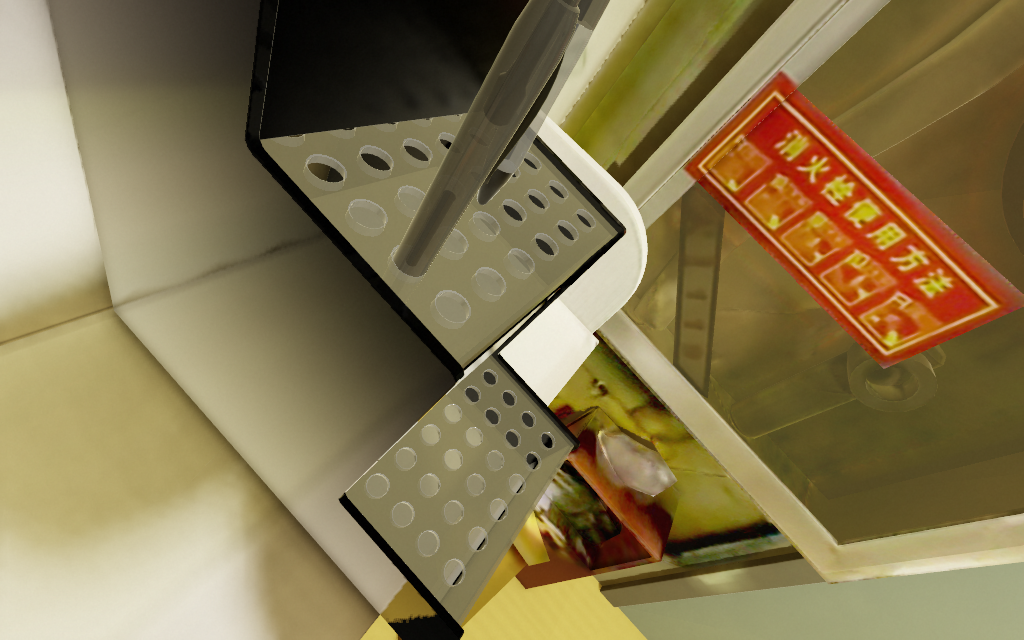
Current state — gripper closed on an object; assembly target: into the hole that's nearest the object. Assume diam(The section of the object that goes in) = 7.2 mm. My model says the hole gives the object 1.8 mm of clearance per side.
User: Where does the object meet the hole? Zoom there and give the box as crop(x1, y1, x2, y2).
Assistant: crop(380, 130, 530, 280)
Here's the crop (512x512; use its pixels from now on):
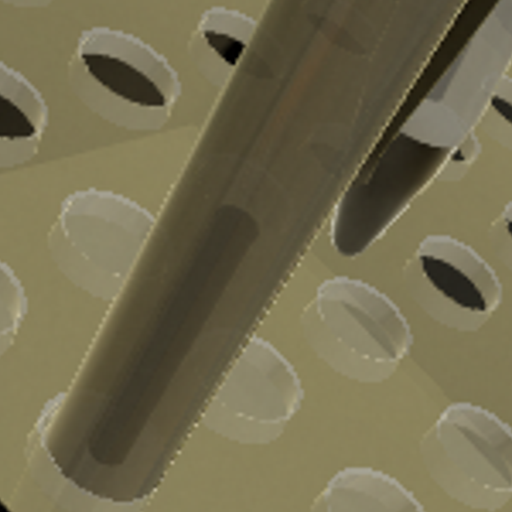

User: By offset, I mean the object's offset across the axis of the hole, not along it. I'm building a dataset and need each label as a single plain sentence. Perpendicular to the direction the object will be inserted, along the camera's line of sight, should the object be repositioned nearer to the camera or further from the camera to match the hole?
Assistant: It should be repositioned nearer to the camera.

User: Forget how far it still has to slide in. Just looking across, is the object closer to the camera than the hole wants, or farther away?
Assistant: farther away

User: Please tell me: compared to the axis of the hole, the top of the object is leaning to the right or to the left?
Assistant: Left

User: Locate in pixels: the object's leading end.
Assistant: x=344, y=248

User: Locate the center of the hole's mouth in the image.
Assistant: x=248, y=375

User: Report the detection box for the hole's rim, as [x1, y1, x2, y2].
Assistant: [196, 333, 297, 418]

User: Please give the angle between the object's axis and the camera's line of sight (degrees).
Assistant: 61

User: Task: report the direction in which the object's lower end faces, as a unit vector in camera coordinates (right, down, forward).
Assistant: [-0.45, 0.61, 0.65]

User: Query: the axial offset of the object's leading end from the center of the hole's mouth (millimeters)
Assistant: 15.9

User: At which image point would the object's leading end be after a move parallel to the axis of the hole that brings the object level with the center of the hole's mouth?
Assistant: x=271, y=362

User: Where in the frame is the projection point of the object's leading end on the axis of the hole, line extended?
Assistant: x=320, y=259
